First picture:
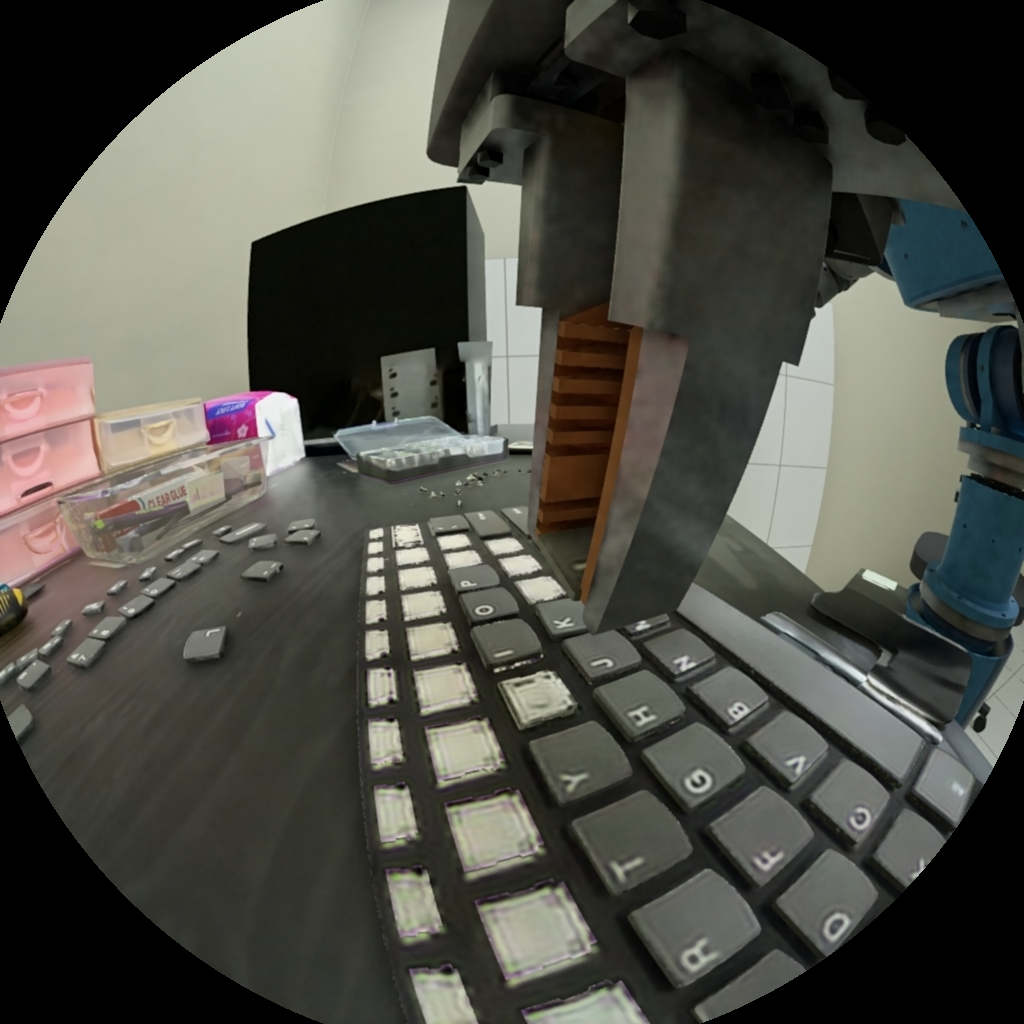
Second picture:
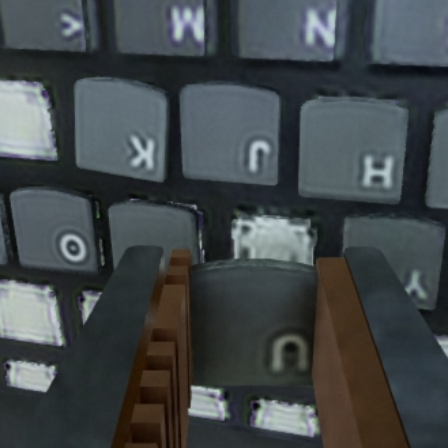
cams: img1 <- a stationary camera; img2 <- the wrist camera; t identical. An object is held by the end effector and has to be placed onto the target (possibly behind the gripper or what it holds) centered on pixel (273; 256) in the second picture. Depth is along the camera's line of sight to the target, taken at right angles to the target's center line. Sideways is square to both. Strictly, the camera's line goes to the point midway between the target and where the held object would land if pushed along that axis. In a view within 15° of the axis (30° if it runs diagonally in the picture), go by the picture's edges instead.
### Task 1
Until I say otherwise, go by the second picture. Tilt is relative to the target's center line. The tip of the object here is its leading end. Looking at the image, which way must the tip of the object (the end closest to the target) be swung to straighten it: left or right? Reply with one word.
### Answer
right

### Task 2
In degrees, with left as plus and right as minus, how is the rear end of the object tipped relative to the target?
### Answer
-14°

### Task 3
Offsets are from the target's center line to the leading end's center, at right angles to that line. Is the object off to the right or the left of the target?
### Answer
It's off to the right.

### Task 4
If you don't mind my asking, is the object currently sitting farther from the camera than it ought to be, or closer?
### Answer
closer

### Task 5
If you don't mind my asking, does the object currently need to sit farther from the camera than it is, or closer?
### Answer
farther

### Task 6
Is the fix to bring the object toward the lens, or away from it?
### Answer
Away from the lens, 9.3 mm.
